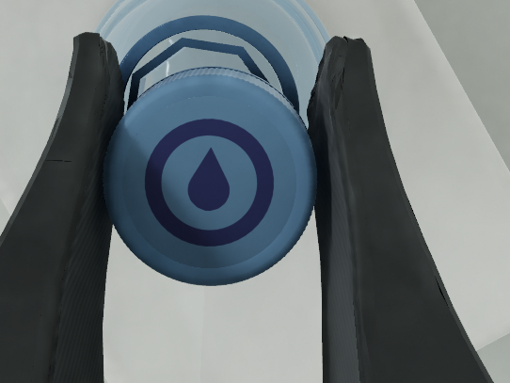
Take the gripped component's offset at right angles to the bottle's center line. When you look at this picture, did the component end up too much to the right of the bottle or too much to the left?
right
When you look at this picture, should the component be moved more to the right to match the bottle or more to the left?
left
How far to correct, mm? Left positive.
2.0 mm
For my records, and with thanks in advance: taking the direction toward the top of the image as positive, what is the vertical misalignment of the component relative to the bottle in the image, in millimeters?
-7.6 mm
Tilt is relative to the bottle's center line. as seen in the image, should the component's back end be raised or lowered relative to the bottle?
it should be raised.
